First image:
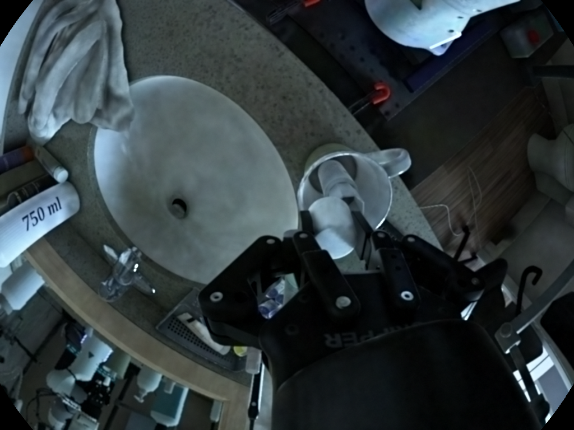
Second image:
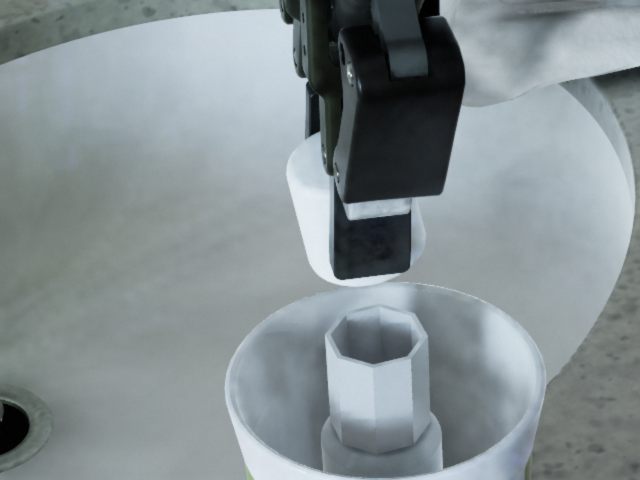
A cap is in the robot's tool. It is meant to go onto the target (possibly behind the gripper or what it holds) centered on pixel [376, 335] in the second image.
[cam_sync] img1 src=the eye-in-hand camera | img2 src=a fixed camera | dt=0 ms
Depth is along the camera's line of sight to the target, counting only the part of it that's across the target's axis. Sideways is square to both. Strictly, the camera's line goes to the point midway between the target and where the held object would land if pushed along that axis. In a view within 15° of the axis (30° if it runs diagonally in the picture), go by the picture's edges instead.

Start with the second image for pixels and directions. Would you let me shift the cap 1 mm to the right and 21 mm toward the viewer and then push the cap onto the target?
Not yet. Tilt the cap's rear end 9° to the right and 3° away from the viewer, pivoting on its leading end. Then make that move, and push it straight on.
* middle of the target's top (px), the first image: (349, 209)
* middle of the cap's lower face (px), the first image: (328, 214)
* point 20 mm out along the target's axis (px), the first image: (354, 220)
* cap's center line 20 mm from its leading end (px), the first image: (331, 230)
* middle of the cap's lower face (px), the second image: (368, 250)
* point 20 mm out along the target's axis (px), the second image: (374, 278)
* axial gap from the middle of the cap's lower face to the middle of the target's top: 15 mm
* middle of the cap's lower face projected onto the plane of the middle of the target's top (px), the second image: (369, 290)
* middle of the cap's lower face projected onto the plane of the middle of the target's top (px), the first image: (326, 206)
